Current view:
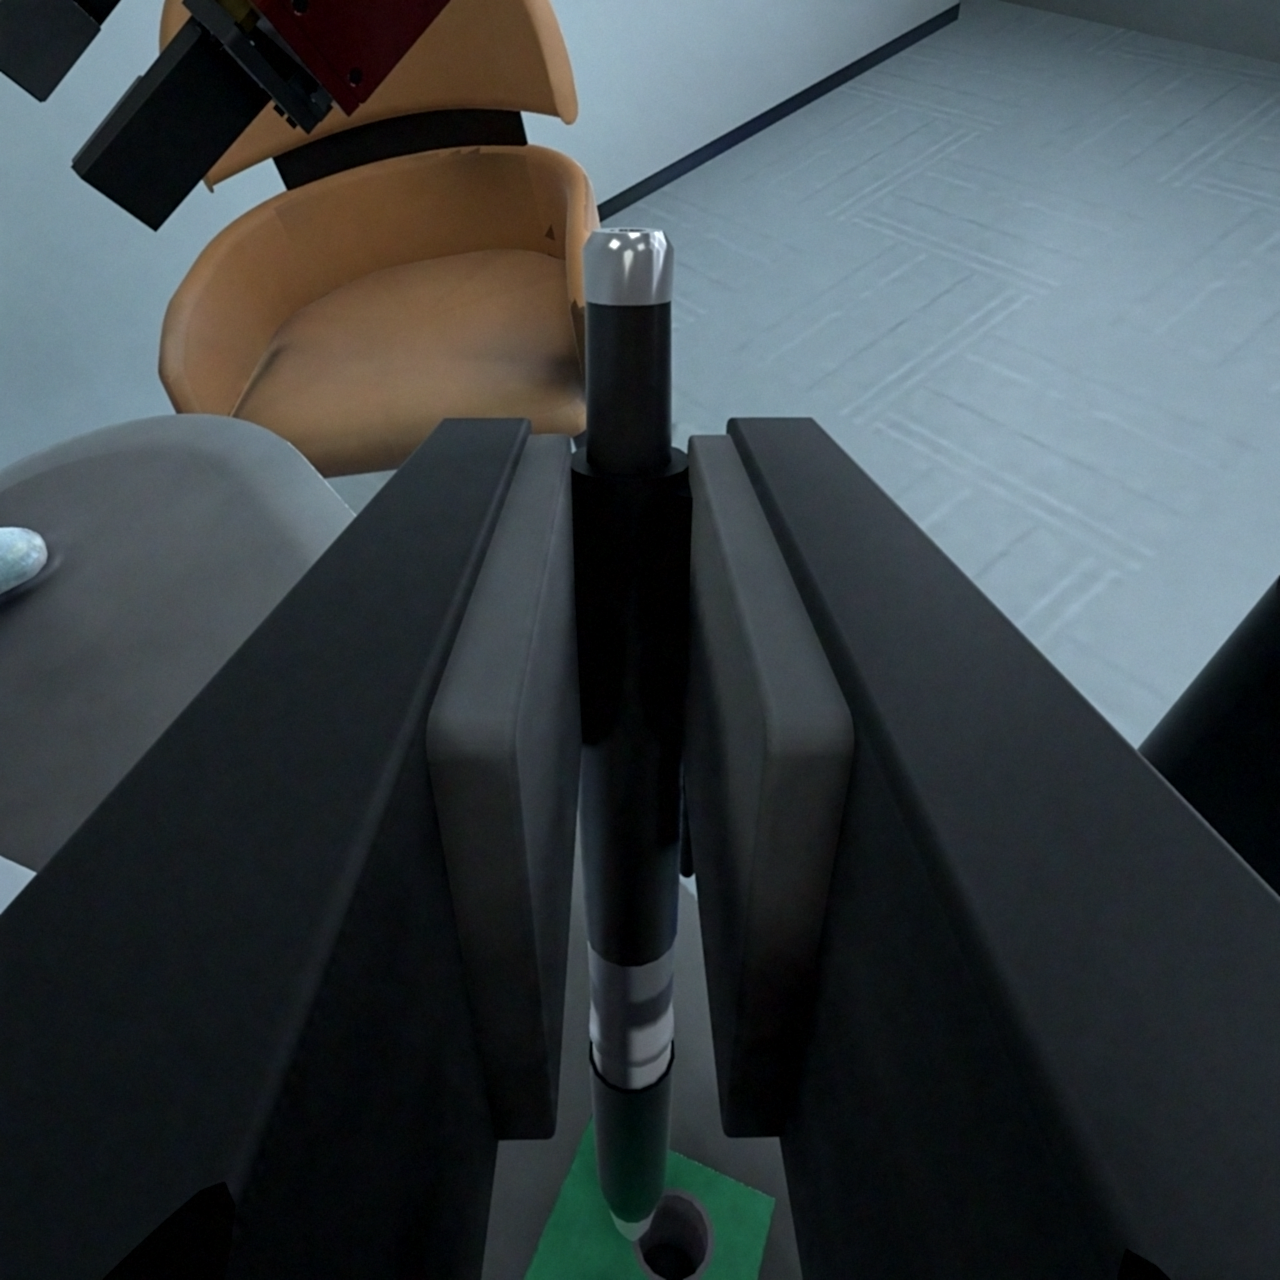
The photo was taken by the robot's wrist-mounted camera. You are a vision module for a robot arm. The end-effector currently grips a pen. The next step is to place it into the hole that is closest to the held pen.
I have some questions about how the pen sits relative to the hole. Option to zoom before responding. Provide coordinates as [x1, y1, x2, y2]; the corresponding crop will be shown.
[520, 1050, 750, 1280]
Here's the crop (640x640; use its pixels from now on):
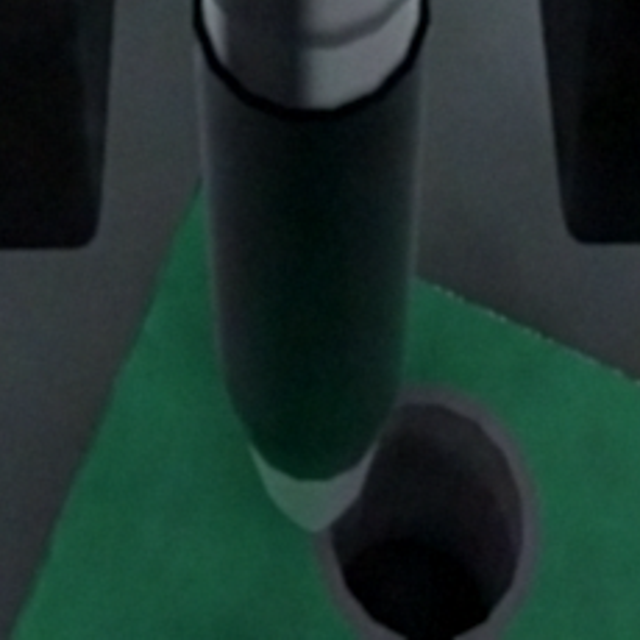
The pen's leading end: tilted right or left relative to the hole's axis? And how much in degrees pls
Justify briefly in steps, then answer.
Leading end at [313, 506]
30 mm back along its center line: [312, 245]
If it were straight, that would be at [323, 333]
The difference has a component of 11.1 px left
At about 19.9 px/mm, that's 11.1 / 19.9 = 0.6 mm
Its tail end leans asin(0.6 / 30) = 1° that way, so its leading end points right
Final answer: Right, 1°
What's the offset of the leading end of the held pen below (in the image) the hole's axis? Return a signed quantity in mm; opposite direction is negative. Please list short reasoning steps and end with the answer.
Leading end at [313, 506], hole at [426, 518]
Gap along the axis ≈ 4.2 mm
Pushed straight in, it lands at [312, 527]
Its miss has a component of 9.1 px down in the image
Scale that way ≈ 20.66 px/mm
Offset = 9.1 / 20.66 = 0.4 mm
Final answer: 0.4
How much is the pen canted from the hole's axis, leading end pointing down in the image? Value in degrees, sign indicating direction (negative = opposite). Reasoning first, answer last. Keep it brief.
Leading end at [313, 506]
30 mm back along its center line: [312, 245]
If it were straight, that would be at [323, 333]
The difference has a component of 89.2 px up in the image
At about 22.87 px/mm, that's 89.2 / 22.87 = 3.9 mm
Its tail end leans asin(3.9 / 30) = 7° that way, so its leading end points down in the image
Final answer: 7
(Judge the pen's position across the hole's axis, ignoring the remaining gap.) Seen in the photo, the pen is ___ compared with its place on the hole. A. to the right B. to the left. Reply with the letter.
B
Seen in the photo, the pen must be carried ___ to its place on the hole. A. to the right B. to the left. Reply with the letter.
A
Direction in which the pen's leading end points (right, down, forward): [0.00, 0.85, 0.53]
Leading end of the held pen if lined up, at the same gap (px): [429, 498]
